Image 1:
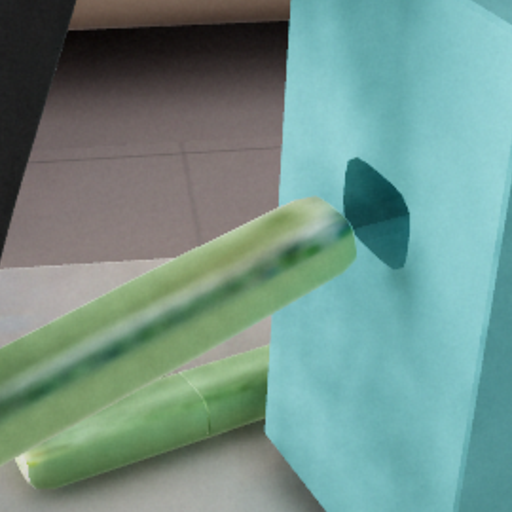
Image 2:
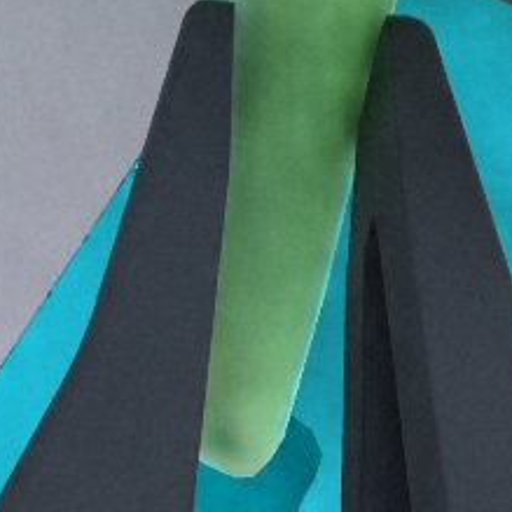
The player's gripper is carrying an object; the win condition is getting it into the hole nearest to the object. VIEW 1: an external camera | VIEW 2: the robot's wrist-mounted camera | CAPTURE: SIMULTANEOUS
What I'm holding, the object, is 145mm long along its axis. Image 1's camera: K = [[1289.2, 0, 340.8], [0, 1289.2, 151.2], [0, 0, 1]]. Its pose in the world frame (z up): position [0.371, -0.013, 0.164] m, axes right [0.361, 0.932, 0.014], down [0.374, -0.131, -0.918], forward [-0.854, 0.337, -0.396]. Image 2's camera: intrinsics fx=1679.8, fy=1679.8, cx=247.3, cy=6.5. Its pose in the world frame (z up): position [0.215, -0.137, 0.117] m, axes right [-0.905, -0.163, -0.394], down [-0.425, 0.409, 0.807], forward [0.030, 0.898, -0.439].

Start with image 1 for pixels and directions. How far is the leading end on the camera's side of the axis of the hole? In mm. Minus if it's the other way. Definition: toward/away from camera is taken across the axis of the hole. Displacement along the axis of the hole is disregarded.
1.5

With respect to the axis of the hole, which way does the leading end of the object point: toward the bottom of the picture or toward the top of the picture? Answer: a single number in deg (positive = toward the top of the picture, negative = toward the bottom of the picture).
12

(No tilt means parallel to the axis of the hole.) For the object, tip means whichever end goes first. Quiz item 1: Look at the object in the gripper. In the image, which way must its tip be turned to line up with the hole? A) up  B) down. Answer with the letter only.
B

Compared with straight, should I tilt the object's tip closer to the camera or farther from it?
Farther from the camera.

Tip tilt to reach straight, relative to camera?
8° away from the camera.
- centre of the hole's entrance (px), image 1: [375, 213]
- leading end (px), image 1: [339, 224]
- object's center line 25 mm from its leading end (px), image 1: [200, 299]
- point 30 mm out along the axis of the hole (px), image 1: [206, 257]
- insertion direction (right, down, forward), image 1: [0.85, -0.20, 0.49]
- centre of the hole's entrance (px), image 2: [233, 454]
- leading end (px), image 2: [219, 435]
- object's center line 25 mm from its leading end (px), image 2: [240, 318]
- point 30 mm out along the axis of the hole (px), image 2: [230, 381]
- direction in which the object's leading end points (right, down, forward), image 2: [-0.10, 0.67, 0.74]
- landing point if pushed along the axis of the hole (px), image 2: [220, 452]
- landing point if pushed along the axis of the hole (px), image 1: [380, 214]

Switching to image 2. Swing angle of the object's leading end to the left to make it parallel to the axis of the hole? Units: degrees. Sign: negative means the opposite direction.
-6

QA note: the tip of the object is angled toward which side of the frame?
Left
